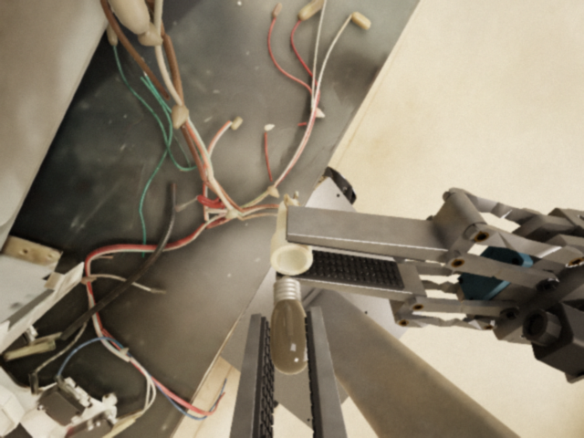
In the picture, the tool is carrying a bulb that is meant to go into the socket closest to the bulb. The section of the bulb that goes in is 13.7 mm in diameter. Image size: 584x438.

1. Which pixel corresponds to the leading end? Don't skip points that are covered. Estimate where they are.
(286, 277)
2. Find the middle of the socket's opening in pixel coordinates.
(291, 261)
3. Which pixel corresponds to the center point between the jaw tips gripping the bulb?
(289, 330)
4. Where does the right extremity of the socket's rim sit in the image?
(306, 261)
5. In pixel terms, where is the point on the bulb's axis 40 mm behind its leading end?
(290, 358)
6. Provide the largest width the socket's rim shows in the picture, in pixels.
30 px
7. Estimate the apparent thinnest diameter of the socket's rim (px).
21 px
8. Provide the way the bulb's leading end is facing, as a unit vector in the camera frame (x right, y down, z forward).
[-0.07, -0.71, 0.70]
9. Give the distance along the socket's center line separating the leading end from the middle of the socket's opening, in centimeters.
0.16 cm
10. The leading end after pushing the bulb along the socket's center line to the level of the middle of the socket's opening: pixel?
(286, 275)
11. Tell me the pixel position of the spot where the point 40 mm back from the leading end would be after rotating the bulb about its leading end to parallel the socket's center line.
(286, 352)
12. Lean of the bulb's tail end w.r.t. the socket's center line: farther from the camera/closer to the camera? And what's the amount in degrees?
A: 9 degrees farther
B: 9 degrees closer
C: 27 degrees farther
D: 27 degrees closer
A
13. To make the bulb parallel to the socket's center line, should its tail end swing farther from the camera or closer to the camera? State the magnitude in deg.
closer, 9 degrees
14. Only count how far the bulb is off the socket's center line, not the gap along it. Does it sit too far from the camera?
Yes.
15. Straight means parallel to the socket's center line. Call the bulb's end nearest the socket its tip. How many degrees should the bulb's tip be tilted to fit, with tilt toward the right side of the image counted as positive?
3°
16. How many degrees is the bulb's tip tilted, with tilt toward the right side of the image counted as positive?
-3°
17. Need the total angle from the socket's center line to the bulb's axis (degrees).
9 degrees
